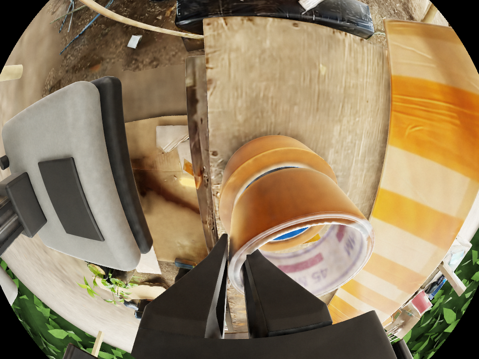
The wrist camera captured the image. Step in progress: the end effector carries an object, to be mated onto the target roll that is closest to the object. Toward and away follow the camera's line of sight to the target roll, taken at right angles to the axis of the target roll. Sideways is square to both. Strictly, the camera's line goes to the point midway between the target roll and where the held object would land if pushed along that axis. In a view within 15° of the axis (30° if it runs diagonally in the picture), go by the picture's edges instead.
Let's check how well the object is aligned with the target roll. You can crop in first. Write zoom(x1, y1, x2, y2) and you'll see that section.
zoom(140, 80, 370, 310)
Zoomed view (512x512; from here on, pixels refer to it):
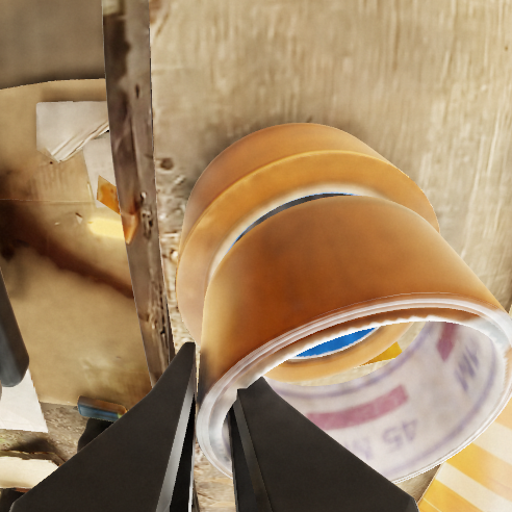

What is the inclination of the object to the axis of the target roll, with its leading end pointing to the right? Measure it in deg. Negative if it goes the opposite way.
5

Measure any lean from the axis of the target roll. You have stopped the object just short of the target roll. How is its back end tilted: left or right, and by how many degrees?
Left, 5°

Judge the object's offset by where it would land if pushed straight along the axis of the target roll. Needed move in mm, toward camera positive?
-1 mm

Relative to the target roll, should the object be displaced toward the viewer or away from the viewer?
Away from the viewer

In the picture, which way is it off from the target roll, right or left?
right

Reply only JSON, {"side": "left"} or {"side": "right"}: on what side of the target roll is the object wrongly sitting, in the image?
{"side": "right"}

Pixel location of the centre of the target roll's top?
(318, 288)

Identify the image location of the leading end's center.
(333, 315)

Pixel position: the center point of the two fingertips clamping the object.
(211, 357)

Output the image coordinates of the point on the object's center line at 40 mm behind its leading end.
(358, 411)

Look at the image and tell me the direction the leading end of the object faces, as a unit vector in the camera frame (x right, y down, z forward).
[0.04, -0.47, 0.88]

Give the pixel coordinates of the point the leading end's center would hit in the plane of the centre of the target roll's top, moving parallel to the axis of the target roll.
(320, 285)

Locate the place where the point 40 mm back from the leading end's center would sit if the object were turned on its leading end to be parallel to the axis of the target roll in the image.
(370, 406)
